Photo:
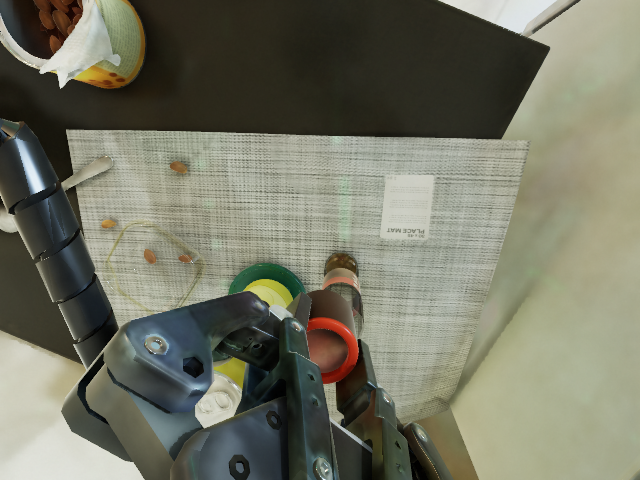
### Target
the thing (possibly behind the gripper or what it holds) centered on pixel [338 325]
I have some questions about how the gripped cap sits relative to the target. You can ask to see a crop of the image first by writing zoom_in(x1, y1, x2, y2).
zoom_in(260, 250, 380, 370)
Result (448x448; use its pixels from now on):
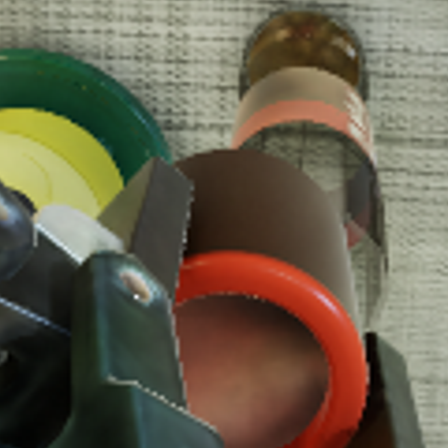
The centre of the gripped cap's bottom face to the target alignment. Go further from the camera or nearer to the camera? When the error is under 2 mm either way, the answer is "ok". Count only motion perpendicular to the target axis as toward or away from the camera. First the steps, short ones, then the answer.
Leading end at (232, 255), target at (293, 283)
Gap along the axis ≈ 6.5 mm
Pushed straight on, it lands at (236, 236)
Its miss has a component of 37.7 px nearer to the camera
Scale that way ≈ 5.16 px/mm
Offset = 37.7 / 5.16 = 7.3 mm
Answer: Further
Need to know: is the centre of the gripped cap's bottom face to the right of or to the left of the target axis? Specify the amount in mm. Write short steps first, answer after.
Leading end at (232, 255), target at (293, 283)
Gap along the axis ≈ 6.5 mm
Pushed straight on, it lands at (236, 236)
Its miss has a component of 62.6 px to the left
Scale that way ≈ 5.76 px/mm
Offset = 62.6 / 5.76 = 10.9 mm
Answer: 10.9 mm left
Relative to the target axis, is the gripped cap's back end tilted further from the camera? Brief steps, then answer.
If it were straight, the gripped cap would be seen about 30° from end-on
It's seen about 28° from end-on
Its back end leans 30 - 28 = 2° nearer to the camera, so its leading end points further from the camera
Answer: No
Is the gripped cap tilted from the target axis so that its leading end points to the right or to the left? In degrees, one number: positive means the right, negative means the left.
-3
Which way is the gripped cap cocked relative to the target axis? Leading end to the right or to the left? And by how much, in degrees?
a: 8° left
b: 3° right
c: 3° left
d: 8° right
c
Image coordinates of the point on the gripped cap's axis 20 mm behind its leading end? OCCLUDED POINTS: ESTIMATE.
(226, 318)
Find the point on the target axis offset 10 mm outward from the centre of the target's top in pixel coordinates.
(290, 315)
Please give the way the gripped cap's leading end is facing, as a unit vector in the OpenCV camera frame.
[0.05, -0.22, 0.97]
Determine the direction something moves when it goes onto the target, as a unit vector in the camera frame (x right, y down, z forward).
[0.11, -0.25, 0.96]
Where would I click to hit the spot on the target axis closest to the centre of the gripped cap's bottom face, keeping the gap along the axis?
(291, 303)
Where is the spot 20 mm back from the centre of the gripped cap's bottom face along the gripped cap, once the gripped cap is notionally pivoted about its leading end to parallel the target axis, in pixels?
(219, 322)
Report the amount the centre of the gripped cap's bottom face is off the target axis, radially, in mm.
13.1
